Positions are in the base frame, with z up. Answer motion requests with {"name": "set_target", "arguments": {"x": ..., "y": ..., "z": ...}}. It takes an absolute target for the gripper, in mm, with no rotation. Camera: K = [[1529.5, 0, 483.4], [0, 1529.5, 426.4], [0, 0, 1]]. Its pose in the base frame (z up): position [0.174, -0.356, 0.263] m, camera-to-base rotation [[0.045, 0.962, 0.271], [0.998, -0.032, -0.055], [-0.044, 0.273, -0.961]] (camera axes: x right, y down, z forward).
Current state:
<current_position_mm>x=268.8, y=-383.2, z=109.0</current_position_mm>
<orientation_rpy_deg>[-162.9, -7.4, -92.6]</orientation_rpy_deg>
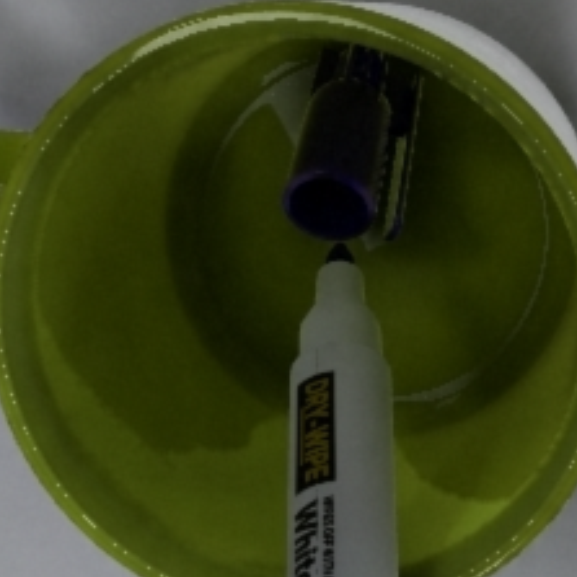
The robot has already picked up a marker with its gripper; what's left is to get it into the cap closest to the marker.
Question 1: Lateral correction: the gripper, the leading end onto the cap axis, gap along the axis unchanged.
{"name": "set_target", "arguments": {"x": 268.4, "y": -386.3, "z": 109.0}}
